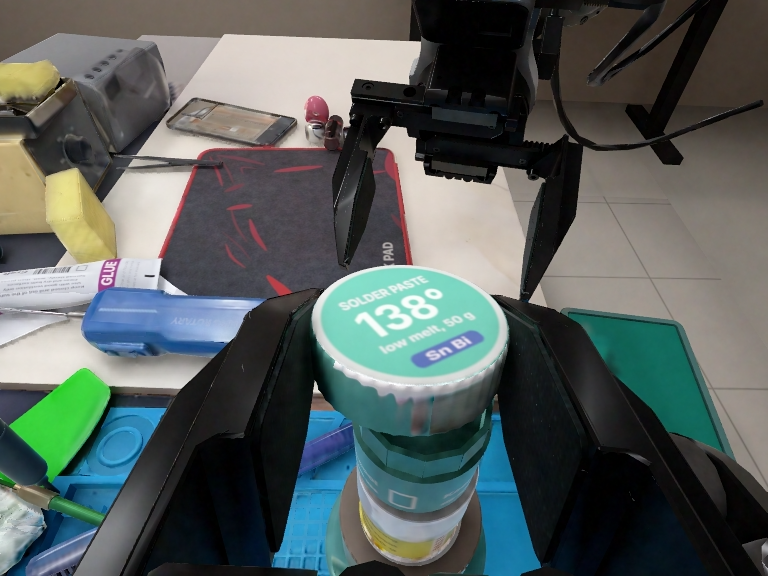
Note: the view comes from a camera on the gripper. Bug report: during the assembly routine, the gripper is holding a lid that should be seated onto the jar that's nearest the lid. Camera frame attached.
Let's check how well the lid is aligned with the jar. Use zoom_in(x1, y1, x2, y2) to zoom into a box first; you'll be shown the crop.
zoom_in(290, 230, 580, 520)
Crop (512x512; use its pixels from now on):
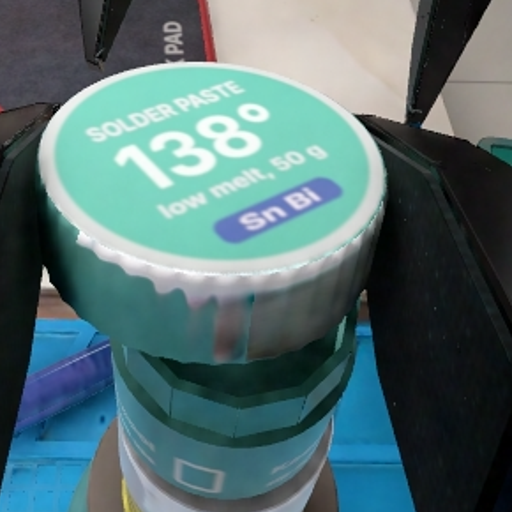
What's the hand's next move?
Tilt the lid's rear end 12.3° toward the viewer, pivoting on its bottom. Move the lid 0.0050 m to the right and 0.0031 m away from the viewer. Then push it straight on.
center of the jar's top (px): [237, 288]
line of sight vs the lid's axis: 47.3°
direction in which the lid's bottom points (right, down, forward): [-0.04, 0.83, 0.56]
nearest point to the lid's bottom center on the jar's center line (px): [249, 217]
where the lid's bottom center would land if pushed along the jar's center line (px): [197, 303]
